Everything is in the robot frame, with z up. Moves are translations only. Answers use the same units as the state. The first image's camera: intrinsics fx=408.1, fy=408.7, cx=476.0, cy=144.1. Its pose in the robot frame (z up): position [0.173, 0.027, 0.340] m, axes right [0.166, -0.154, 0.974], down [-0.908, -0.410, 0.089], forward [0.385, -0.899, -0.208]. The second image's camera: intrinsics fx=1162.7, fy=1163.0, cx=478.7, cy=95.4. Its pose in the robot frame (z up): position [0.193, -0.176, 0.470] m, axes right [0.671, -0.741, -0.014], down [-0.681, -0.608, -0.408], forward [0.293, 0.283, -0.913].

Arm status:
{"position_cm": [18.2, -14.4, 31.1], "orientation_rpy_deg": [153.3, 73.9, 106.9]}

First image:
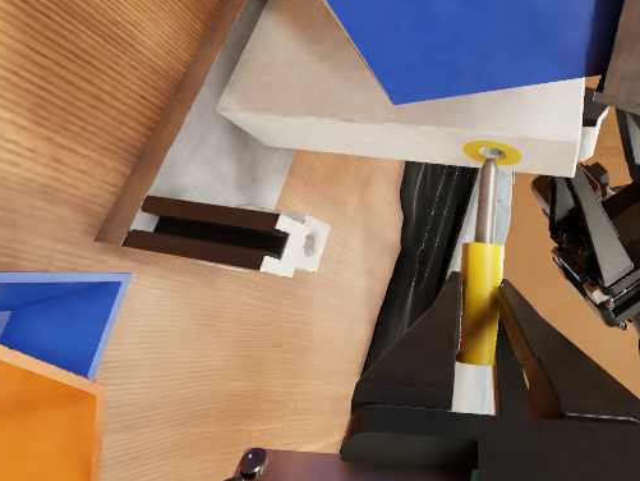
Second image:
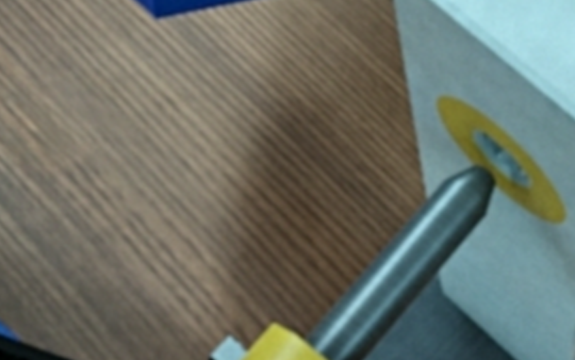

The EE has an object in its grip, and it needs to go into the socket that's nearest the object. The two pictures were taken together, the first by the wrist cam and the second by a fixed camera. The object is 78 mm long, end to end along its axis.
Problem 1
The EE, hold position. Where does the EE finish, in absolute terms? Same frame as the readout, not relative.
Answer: [18.2, -14.4, 31.1]
